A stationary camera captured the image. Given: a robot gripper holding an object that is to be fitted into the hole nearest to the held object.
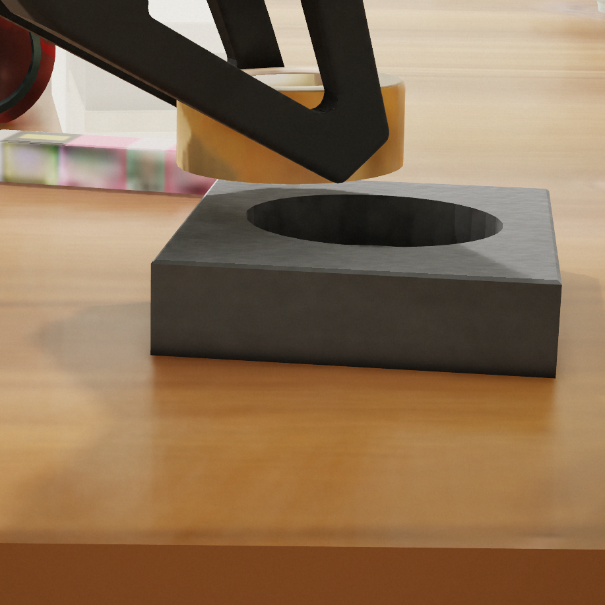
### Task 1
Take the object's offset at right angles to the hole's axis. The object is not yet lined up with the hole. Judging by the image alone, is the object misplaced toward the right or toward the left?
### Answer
Toward the left
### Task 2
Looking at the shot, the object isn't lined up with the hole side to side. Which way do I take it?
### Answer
Right
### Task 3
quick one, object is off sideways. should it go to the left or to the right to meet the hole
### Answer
to the right
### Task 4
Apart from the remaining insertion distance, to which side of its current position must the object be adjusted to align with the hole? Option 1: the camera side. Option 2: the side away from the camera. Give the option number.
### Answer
1
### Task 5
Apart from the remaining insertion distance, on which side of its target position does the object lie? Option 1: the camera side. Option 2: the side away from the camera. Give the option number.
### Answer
2
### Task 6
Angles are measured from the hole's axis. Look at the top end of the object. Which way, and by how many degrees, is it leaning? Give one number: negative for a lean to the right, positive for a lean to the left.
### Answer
+2°
